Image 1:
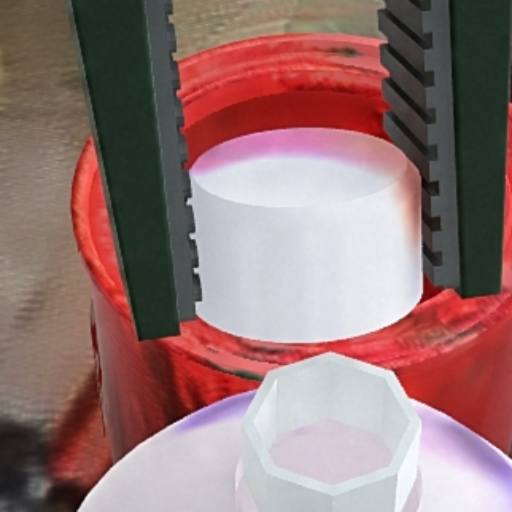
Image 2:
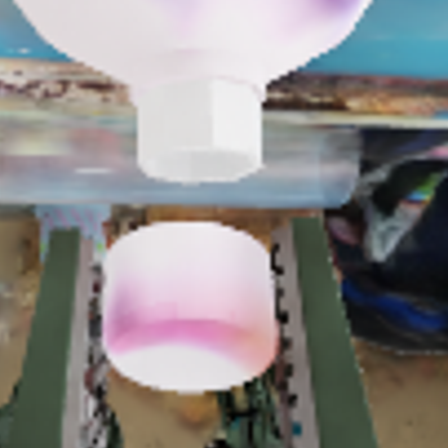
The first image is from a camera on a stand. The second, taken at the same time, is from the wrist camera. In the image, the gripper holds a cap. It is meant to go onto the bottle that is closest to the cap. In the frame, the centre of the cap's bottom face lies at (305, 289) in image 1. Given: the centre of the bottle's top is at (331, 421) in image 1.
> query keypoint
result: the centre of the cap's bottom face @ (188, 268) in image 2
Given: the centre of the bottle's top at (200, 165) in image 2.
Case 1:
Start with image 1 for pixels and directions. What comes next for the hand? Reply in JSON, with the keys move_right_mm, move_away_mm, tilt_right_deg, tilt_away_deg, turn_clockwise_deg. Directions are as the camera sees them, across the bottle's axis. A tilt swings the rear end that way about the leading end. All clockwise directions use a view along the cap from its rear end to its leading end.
{"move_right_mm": 3.5, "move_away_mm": -4.7, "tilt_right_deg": 4, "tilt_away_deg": -21, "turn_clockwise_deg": 0}
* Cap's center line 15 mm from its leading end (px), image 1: (299, 173)
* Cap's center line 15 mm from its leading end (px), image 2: (190, 352)
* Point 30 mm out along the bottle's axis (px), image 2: (204, 338)
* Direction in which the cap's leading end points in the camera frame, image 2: [0.00, -0.73, 0.69]
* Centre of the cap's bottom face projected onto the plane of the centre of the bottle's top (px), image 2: (186, 156)
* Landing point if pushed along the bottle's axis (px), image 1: (304, 391)
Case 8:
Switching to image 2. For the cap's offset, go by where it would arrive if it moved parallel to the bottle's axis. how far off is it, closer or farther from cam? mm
closer, 5 mm
